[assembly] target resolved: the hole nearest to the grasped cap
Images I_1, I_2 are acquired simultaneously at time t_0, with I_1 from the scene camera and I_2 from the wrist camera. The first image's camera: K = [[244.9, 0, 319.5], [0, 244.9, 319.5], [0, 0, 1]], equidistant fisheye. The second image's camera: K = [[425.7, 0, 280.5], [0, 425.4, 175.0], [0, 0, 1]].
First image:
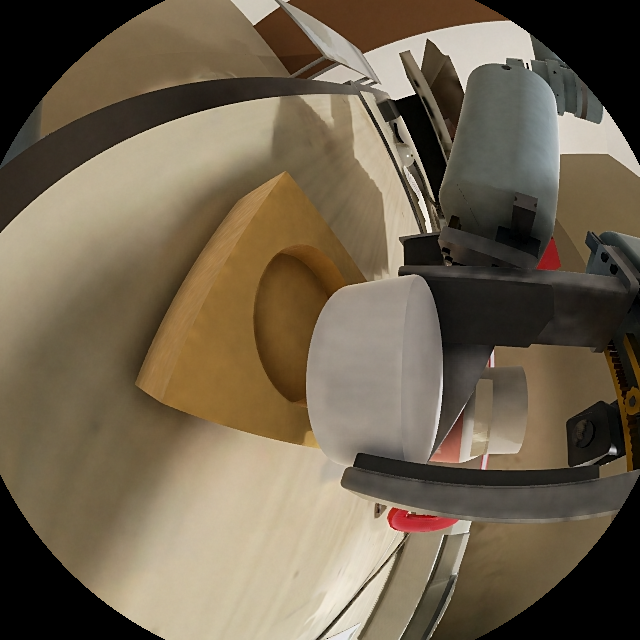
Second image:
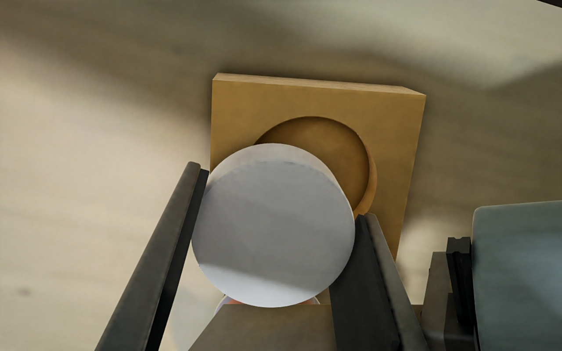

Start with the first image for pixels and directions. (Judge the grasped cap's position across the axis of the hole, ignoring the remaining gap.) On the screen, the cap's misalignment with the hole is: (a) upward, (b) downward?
(b) downward
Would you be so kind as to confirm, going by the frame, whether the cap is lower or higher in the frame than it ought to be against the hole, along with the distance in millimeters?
Lower, 16.3 mm
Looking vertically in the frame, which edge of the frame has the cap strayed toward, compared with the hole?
The bottom edge
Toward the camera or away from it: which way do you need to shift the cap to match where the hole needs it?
Away
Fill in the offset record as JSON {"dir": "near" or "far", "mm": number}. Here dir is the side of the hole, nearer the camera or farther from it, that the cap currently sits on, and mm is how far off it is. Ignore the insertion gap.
{"dir": "near", "mm": 1.2}
